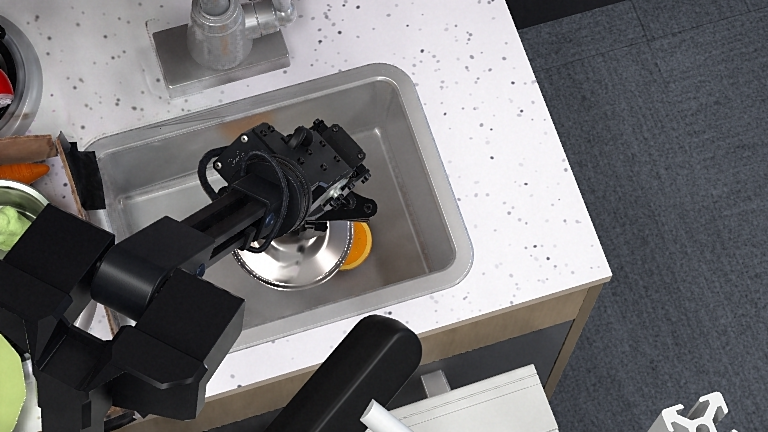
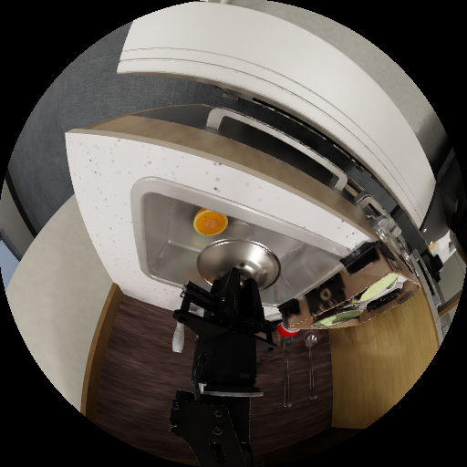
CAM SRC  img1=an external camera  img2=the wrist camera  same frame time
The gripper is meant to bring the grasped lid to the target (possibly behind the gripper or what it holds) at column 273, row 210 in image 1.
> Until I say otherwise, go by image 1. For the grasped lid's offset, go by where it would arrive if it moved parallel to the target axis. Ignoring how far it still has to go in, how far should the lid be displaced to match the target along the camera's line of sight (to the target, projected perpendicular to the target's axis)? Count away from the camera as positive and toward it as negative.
+17.3 mm

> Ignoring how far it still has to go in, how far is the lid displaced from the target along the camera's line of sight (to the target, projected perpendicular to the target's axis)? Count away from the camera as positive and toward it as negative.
-17.3 mm

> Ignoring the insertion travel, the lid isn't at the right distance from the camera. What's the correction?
Move it farther from the camera.

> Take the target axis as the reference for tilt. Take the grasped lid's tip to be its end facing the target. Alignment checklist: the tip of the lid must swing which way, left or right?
right

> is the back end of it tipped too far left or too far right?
right

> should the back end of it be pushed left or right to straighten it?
left

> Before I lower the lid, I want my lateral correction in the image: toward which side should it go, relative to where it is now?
The left.

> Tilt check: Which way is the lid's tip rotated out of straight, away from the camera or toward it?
The tip is rotated 5° away from the camera.
